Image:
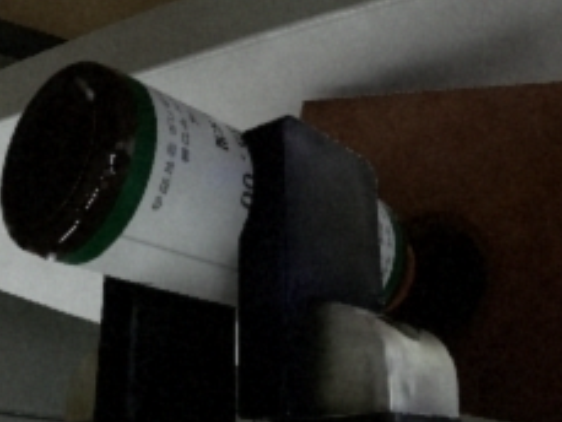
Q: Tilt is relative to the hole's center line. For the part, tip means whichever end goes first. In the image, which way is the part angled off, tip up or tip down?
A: Tip up
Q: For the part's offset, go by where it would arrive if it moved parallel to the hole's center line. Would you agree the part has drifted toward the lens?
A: Yes
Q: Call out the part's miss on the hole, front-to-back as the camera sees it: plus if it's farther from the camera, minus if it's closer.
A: -5 mm
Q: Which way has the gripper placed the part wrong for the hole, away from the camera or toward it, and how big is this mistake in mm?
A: Toward the camera, 5 mm.
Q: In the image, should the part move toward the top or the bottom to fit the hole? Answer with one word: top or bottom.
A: top
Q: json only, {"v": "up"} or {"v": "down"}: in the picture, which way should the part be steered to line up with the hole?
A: {"v": "up"}
